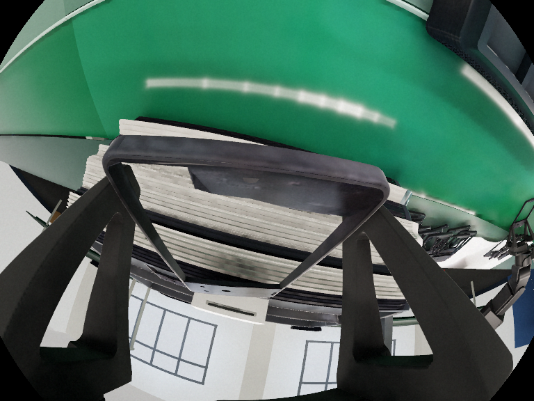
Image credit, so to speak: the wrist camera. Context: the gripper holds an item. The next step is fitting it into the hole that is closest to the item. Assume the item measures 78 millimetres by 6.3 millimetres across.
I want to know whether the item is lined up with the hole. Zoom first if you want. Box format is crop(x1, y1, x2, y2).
crop(110, 111, 400, 401)
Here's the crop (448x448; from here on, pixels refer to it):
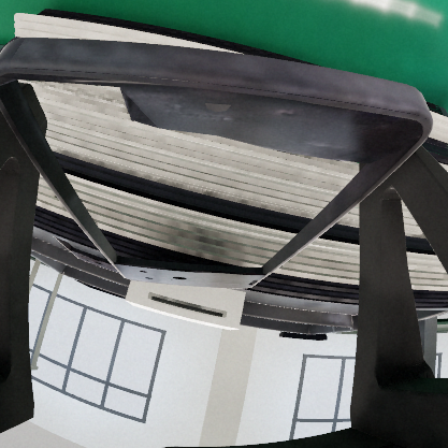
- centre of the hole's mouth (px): [187, 305]
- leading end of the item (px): [187, 281]
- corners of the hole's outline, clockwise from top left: [149, 291], [227, 311], [225, 318], [147, 298]
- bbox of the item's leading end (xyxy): [131, 270, 244, 288]
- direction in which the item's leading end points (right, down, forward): [-0.18, 0.57, 0.80]
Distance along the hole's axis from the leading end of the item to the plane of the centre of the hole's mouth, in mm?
Hard to tell when looking along the axis: about 107 to 140 mm. A look from the side would settle it.
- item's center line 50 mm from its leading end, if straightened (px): [189, 264]
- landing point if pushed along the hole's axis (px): [185, 301]
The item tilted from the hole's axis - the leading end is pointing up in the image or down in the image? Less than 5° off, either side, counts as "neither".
neither
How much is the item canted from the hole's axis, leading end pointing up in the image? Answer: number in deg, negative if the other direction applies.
0
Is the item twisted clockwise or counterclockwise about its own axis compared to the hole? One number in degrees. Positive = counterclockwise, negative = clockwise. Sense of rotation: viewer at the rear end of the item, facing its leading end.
11
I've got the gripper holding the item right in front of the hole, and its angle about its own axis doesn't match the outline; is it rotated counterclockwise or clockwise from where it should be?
It's rotated 11° counterclockwise from where it should be.
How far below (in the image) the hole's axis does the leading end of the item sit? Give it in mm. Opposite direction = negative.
-4.5
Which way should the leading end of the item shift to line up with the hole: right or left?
right
